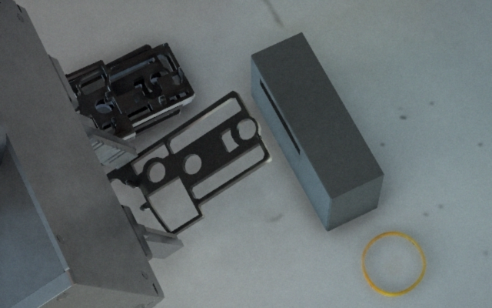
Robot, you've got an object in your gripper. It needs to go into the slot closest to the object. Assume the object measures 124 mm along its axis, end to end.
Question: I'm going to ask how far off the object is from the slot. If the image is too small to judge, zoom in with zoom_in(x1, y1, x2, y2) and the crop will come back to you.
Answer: zoom_in(90, 0, 380, 290)
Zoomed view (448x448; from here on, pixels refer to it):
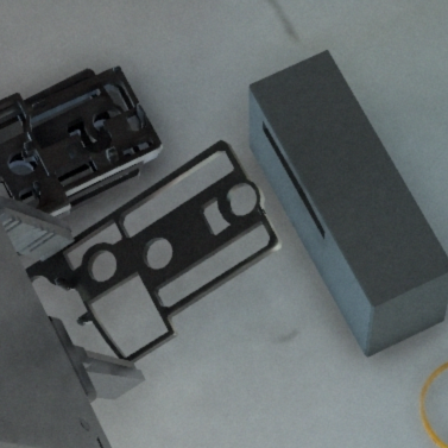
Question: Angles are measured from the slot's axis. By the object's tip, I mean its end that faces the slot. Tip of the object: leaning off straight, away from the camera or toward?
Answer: Toward
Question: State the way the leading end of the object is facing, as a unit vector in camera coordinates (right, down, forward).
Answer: [0.82, -0.53, -0.22]
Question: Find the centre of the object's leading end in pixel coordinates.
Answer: (259, 187)
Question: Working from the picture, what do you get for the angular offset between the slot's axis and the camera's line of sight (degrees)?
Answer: 78°
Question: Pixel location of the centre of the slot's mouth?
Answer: (293, 178)
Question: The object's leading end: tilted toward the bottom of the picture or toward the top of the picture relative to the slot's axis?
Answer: up
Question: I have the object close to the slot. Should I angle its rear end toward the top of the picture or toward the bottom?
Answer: Top
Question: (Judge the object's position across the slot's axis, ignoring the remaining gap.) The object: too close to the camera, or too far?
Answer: Too close
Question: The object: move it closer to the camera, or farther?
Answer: Farther
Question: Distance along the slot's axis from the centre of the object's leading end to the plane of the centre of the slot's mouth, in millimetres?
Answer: 14.5 mm
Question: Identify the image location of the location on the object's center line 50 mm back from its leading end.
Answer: (124, 275)
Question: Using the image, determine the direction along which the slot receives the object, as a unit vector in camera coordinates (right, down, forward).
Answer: [0.89, -0.41, 0.17]
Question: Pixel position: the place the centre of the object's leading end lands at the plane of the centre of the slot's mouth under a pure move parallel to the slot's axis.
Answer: (301, 167)
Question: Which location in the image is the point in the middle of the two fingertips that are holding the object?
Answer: (89, 309)
